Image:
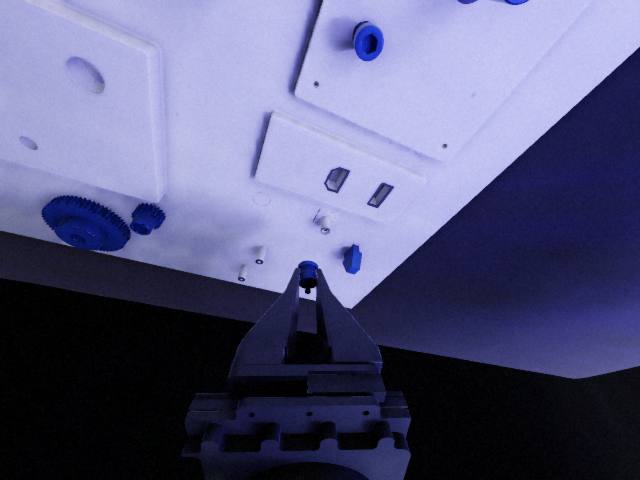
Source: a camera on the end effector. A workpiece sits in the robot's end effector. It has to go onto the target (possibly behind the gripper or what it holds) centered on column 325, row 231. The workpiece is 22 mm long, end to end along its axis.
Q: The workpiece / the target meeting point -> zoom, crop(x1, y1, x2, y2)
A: crop(250, 190, 360, 300)
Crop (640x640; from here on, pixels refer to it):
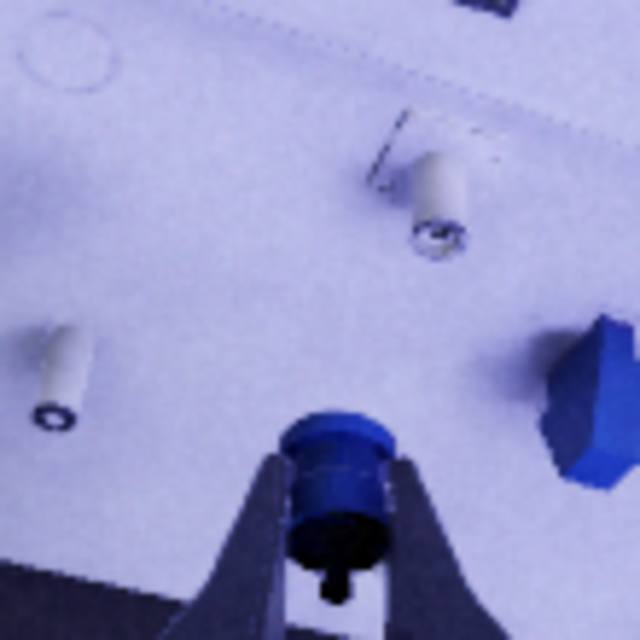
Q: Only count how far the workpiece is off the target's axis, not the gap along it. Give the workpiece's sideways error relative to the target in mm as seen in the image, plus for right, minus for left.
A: -13 mm
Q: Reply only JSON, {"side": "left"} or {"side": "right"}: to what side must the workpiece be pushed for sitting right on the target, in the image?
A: {"side": "right"}
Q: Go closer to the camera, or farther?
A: Farther.
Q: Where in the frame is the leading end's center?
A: (337, 445)
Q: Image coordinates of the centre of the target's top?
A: (439, 241)
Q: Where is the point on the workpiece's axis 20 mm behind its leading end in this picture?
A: (333, 583)
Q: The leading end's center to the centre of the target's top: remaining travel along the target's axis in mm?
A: 40 mm
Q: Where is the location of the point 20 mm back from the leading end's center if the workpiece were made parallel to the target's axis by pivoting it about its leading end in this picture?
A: (329, 586)
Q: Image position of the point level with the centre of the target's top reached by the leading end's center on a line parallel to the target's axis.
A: (351, 216)
